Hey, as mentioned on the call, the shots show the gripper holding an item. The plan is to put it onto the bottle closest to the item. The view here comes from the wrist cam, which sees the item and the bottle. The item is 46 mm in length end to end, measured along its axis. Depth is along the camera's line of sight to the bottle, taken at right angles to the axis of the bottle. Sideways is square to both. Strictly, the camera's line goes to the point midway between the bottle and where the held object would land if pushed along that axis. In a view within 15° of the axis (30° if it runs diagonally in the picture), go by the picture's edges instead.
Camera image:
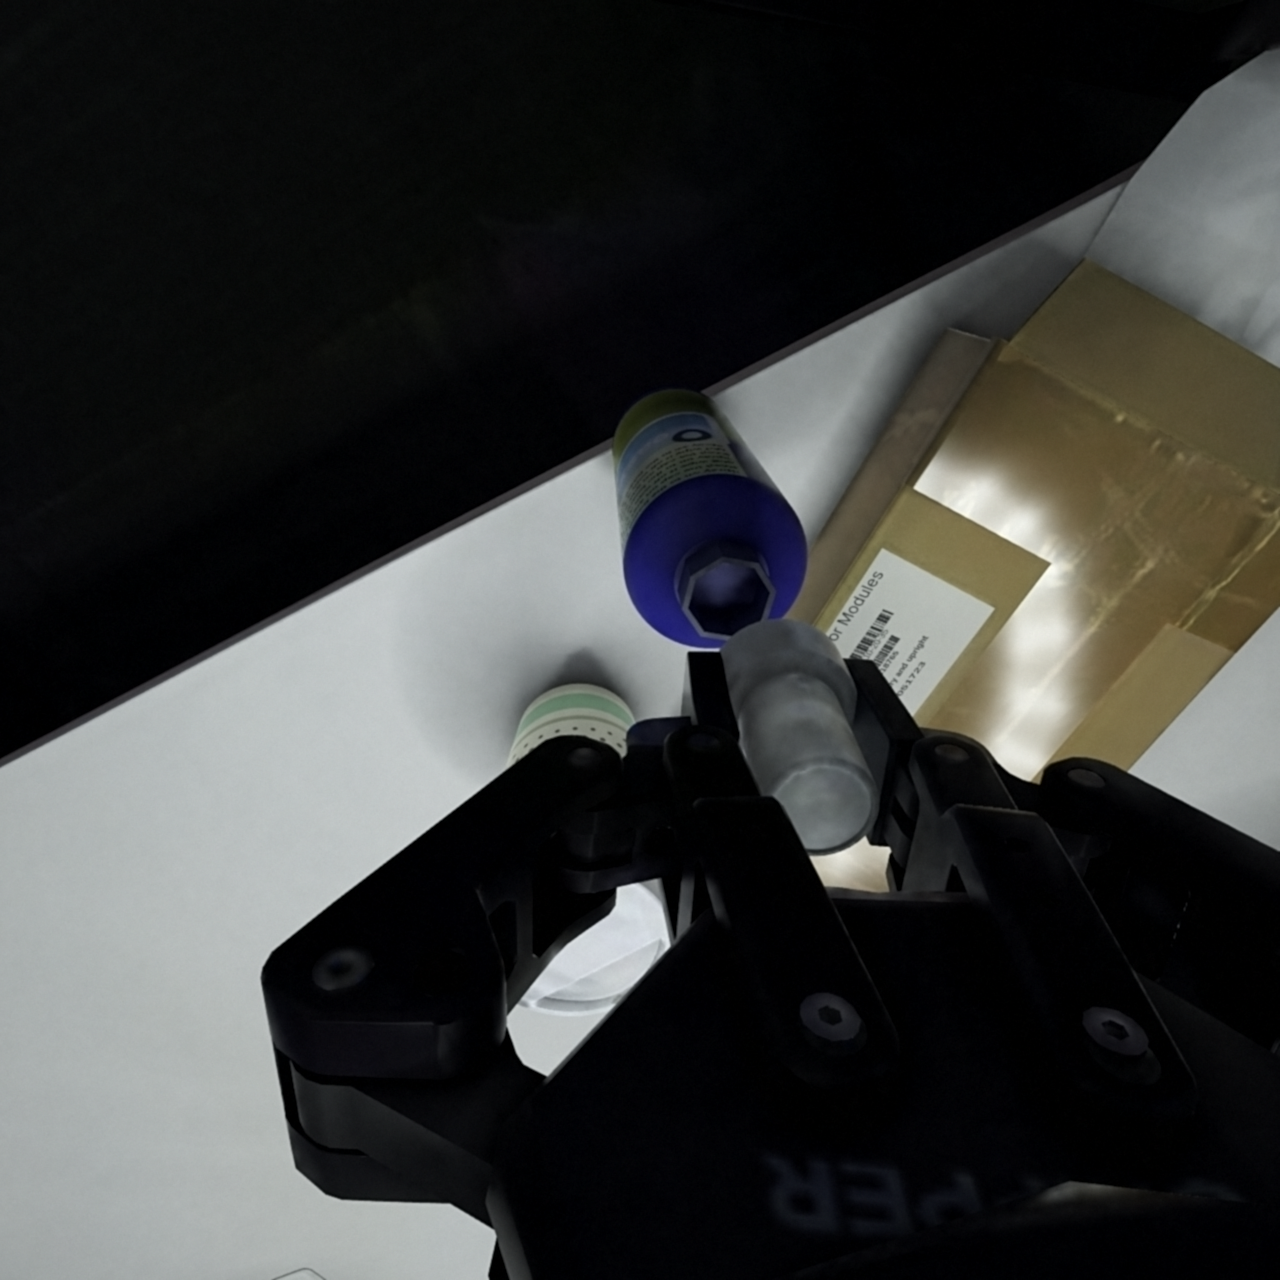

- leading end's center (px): (776, 680)
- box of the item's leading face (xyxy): [708, 618, 844, 738]
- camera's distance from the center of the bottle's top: 19.9 cm
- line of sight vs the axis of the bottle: 26.6°
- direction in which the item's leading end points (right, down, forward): [-0.01, -0.41, 0.91]
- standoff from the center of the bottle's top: 0.0337 m
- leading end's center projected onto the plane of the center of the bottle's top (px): (747, 612)
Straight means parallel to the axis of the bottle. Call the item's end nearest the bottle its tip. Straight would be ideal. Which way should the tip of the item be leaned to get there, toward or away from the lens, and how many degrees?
Toward the lens, 4.4°
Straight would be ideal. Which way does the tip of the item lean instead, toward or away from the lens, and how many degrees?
Away from the lens, 4.4°
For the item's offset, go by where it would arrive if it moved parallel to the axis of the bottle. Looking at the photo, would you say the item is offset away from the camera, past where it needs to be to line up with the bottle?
Yes
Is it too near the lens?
No
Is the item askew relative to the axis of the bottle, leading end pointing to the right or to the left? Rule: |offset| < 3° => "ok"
ok
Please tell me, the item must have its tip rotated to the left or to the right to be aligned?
To the left.
